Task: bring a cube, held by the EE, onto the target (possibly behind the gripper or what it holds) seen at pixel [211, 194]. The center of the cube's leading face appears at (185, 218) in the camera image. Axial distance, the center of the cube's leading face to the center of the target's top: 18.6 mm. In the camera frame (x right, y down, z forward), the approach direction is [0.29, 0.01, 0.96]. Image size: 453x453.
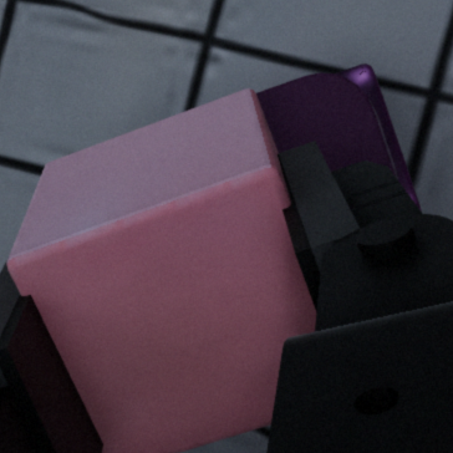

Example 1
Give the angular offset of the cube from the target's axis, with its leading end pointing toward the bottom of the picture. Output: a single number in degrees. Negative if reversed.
-21
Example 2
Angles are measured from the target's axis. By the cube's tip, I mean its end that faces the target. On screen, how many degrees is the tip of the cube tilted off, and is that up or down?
21°, up
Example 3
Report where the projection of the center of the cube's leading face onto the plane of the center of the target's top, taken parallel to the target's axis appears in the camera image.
(212, 213)
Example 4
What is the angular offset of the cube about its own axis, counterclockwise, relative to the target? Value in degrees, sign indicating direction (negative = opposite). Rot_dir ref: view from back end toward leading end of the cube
1
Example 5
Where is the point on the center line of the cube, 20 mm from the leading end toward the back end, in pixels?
(186, 281)
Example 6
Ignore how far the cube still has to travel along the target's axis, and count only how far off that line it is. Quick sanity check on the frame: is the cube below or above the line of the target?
Below
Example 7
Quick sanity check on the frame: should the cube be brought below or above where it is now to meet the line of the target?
Above
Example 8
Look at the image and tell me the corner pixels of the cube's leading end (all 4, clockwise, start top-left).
(42, 162), (252, 83), (322, 272), (124, 338)
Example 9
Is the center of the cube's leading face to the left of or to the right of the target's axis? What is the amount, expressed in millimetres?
0.1 mm right
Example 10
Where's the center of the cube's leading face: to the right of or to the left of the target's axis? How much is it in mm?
0.1 mm right
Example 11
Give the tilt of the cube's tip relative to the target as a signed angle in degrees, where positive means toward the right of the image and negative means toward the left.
-14°
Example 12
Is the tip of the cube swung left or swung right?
It's swung left.
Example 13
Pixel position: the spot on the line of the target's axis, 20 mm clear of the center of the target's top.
(181, 197)
